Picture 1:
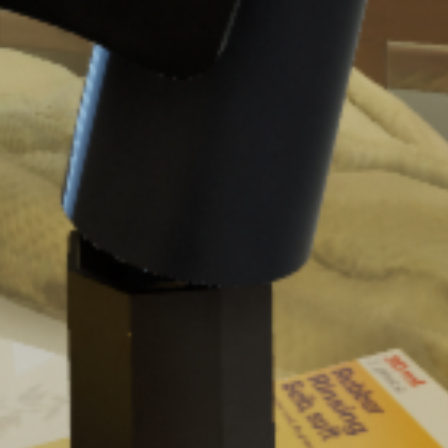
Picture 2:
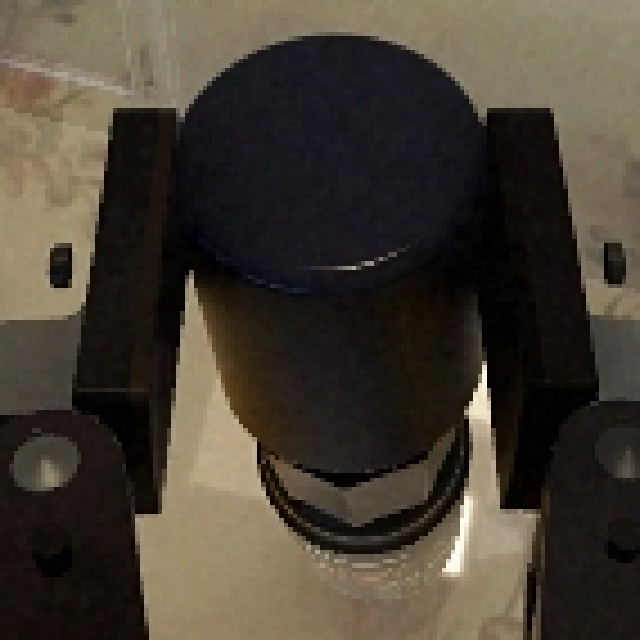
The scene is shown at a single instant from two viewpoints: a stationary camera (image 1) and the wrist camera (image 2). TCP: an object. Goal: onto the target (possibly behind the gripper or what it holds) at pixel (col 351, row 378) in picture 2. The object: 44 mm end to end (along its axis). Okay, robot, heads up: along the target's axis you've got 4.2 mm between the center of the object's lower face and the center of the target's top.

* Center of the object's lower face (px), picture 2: (351, 347)
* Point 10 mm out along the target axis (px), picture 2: (346, 358)
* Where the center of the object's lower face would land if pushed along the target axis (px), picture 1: (186, 245)
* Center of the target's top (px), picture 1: (166, 243)
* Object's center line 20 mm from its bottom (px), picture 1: (217, 73)
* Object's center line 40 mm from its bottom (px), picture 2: (329, 167)
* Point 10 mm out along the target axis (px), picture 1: (164, 170)
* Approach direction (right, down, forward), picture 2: [0.01, 0.41, 0.91]
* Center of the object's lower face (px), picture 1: (186, 214)
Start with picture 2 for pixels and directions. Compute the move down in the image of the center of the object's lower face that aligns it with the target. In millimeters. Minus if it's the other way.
3
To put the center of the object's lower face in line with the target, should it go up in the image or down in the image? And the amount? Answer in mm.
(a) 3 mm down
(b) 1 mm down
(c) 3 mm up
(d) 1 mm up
a
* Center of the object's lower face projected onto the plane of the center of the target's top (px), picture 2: (353, 356)
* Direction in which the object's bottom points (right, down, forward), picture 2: [0.03, 0.61, 0.79]
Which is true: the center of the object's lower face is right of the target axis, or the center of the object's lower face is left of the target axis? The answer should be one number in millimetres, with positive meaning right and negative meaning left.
0
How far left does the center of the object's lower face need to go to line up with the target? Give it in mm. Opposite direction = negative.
0
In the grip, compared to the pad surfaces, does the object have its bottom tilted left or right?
Right
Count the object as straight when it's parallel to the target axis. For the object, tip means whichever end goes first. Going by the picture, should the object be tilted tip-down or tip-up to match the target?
tip-up
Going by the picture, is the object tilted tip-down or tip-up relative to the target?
tip-down
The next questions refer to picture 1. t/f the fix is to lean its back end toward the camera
false
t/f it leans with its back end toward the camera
true
